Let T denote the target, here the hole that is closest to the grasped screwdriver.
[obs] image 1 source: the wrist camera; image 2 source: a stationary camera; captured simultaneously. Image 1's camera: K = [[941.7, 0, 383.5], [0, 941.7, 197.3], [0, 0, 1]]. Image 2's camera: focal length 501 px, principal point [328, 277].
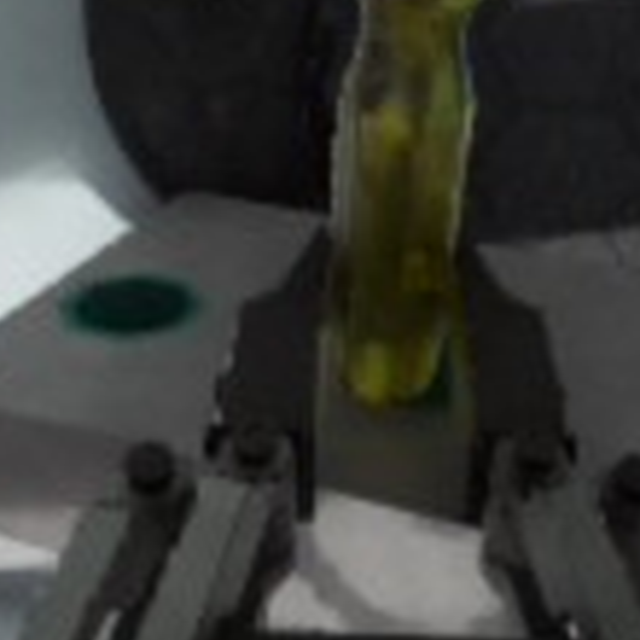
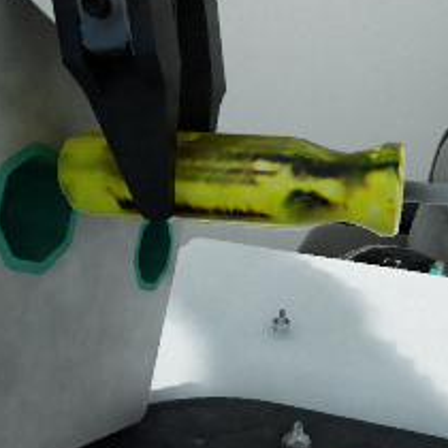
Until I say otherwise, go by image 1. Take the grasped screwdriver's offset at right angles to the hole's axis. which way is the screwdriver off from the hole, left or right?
left
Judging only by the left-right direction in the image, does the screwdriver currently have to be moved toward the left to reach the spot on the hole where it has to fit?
No
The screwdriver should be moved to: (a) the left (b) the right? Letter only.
b
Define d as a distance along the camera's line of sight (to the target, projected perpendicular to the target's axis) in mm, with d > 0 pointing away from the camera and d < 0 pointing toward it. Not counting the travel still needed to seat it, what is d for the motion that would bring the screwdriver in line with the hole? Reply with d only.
10.6
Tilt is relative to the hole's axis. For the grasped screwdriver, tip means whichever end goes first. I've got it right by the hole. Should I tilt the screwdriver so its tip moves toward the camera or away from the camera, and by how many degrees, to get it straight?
Tip toward the camera, 4°
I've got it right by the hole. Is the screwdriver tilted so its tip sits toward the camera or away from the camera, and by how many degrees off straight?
Tip away from the camera, 4°
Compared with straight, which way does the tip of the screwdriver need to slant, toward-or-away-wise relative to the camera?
Toward the camera
